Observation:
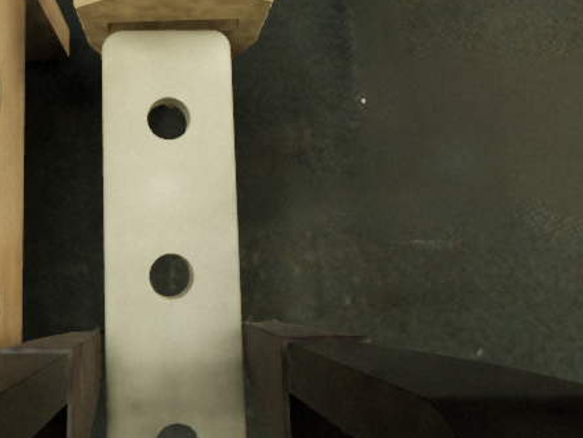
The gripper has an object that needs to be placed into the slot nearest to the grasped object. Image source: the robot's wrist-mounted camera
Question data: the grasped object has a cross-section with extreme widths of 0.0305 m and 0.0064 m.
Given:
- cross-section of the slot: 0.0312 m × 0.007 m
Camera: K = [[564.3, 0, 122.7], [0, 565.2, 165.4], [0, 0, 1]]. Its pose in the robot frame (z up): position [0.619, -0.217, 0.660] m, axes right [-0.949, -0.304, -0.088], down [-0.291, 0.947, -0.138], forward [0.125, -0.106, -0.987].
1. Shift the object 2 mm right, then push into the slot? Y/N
No. Twist the object 6.3 deg counterclockwise, as seen from its tail end. Then make that move, and guide it straight in.

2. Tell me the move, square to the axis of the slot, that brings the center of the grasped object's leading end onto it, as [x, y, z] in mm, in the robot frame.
[-1.5, -0.5, 0.4]

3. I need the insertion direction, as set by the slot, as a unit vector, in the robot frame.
[0.31, -0.95, 0.00]

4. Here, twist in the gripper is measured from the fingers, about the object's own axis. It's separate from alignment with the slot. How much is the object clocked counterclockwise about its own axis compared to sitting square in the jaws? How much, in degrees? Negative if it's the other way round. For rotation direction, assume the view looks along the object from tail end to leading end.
-6.0
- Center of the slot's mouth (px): [172, 26]
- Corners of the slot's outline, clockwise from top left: [106, 22], [239, 18], [236, 29], [109, 33]
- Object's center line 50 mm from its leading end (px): [171, 242]
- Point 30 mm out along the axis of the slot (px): [173, 149]
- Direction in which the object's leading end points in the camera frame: [-0.01, -0.99, 0.14]
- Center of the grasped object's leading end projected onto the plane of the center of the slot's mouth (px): [165, 27]
